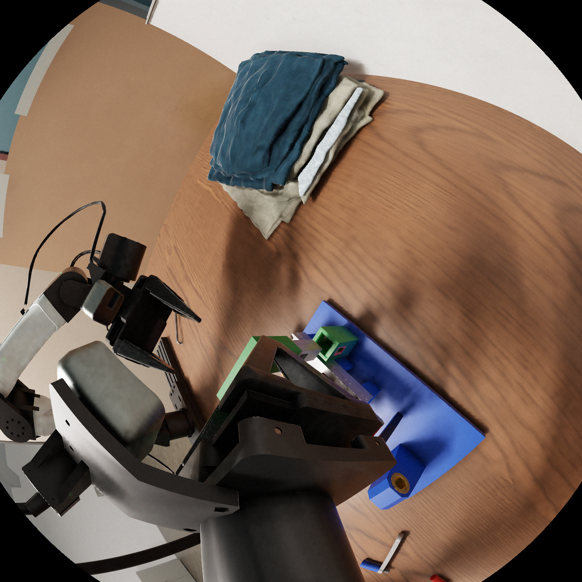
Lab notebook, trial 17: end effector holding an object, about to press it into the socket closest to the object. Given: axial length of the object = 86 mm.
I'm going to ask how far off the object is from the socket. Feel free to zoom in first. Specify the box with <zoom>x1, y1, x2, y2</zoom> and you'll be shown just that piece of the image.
<zoom>280, 300, 380, 400</zoom>
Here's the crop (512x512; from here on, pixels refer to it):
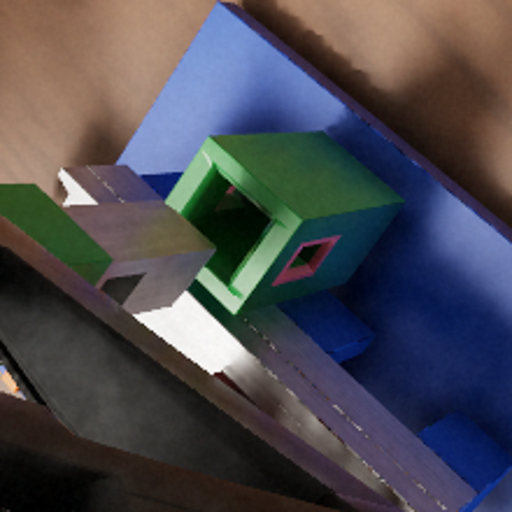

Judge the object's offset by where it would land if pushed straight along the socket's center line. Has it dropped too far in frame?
Yes

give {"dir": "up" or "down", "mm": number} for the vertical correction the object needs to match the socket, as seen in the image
{"dir": "up", "mm": 4}

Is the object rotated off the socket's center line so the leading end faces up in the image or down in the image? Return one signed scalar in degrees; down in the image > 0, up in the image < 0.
0.9

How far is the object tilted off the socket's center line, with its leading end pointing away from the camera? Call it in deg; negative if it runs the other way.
5.5

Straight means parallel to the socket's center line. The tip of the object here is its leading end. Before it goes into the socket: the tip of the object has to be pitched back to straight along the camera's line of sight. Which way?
Toward the lens

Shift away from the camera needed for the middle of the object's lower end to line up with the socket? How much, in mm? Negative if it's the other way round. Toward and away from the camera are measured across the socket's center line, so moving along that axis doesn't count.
-2

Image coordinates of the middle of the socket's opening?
(221, 225)

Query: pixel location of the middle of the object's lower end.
(180, 251)

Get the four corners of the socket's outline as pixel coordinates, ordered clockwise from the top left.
(214, 165), (274, 219), (227, 285), (171, 230)

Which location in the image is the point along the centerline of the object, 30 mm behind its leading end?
(94, 263)

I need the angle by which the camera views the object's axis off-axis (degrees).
27.8°

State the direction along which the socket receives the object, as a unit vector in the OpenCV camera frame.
[0.62, 0.10, 0.78]

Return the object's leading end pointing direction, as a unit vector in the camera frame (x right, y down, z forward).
[0.55, 0.14, 0.82]

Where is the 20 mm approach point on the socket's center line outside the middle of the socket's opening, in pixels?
(163, 234)

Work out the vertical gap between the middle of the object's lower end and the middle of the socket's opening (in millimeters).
13 mm

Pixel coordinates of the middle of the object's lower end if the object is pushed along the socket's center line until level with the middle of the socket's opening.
(216, 245)
